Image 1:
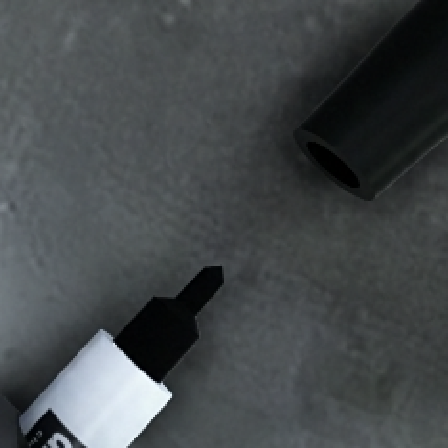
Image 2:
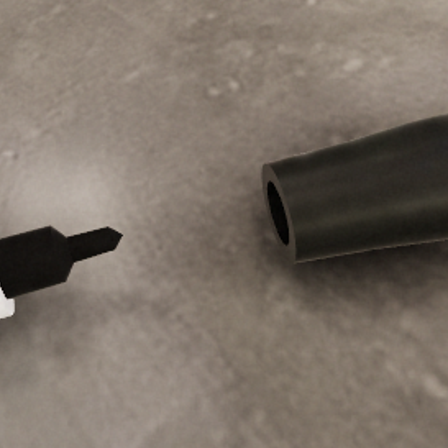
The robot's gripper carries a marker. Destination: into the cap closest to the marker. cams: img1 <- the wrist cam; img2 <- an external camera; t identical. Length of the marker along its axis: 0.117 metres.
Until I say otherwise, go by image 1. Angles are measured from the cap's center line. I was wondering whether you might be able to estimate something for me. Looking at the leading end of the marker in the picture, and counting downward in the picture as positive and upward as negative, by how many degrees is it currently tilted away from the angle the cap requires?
-4°

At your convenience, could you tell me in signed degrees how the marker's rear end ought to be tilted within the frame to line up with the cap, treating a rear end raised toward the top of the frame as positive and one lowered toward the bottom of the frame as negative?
+4°

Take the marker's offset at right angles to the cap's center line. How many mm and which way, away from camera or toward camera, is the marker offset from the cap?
2.3 mm toward the camera.

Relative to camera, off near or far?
Near
